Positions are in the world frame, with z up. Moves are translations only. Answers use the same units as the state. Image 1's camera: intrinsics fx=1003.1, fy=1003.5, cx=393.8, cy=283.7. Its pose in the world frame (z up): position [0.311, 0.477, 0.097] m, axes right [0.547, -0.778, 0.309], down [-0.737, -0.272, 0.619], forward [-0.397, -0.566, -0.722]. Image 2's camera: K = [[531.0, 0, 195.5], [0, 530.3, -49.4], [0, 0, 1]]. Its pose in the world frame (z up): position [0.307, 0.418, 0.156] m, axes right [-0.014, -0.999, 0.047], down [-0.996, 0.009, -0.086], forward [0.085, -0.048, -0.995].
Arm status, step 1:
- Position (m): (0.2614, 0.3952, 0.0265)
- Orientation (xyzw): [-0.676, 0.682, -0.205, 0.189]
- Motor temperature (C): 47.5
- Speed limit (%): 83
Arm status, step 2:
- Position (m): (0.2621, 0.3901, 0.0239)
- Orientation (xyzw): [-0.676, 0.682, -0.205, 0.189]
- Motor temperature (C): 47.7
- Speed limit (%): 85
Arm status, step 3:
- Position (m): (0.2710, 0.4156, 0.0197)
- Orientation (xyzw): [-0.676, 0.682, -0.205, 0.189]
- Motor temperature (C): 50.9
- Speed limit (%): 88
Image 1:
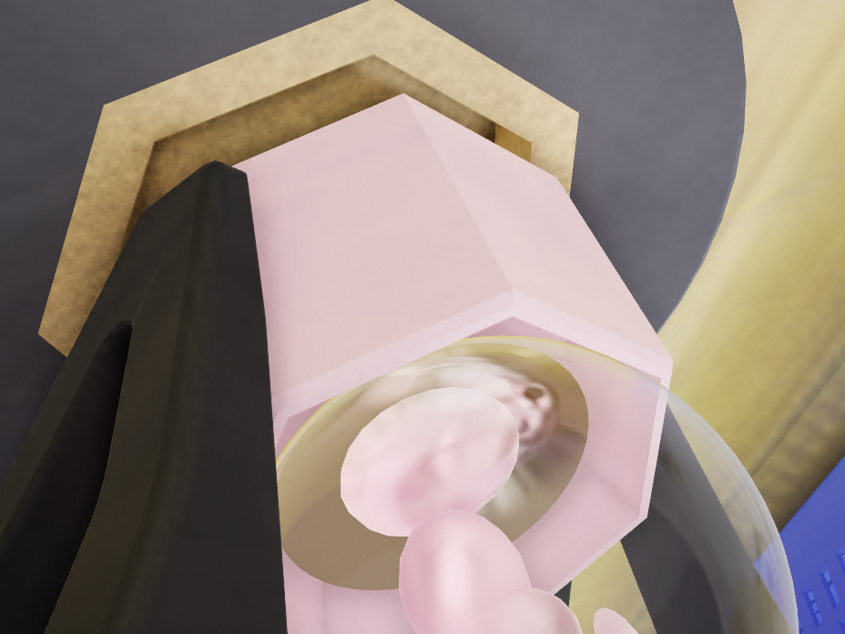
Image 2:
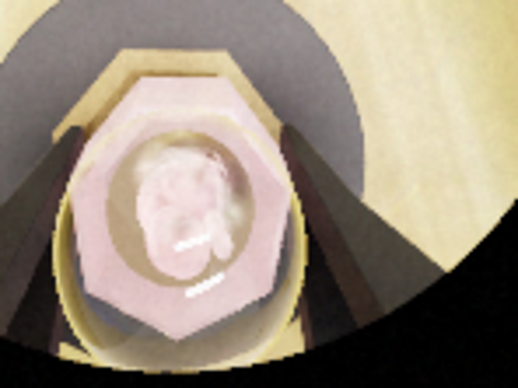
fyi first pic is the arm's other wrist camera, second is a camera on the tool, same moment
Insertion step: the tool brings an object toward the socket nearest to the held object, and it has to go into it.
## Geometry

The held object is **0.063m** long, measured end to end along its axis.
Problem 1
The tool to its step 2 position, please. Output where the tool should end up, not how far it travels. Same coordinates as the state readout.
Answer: (0.2621, 0.3901, 0.0239)
